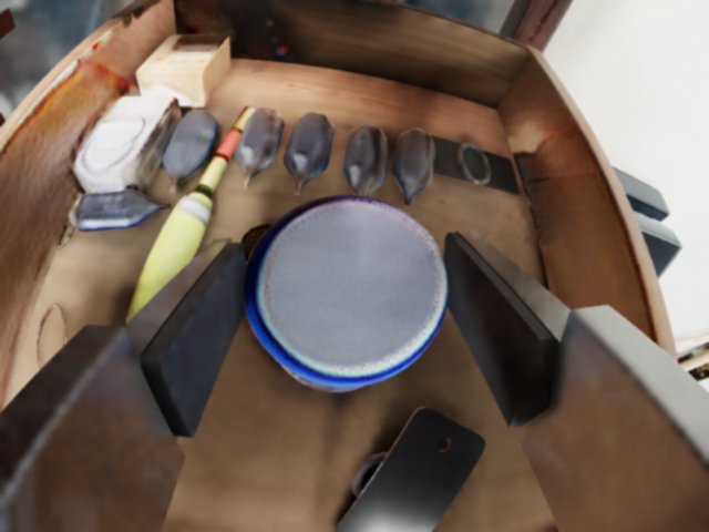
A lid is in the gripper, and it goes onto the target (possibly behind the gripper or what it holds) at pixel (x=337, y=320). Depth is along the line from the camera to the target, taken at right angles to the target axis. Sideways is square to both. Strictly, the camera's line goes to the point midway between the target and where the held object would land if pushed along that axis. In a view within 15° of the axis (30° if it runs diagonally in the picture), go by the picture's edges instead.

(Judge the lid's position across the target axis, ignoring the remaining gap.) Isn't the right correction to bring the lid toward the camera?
No
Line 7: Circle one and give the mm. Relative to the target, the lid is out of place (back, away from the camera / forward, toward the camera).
Forward, toward the camera, 3.4 mm
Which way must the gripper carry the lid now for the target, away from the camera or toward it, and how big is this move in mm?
Away from the camera, 3.4 mm.
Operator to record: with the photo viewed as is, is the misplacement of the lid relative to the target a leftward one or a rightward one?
Leftward
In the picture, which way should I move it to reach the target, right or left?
right
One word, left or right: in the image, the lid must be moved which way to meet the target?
right
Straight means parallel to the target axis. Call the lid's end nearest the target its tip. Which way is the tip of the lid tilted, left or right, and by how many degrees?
Right, 10 degrees
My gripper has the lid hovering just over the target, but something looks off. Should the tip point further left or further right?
Further left.
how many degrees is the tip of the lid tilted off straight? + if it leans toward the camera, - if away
-4°
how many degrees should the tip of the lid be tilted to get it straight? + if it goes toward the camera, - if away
+4°
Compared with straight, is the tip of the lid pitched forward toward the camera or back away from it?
The tip is pitched back away from the camera.
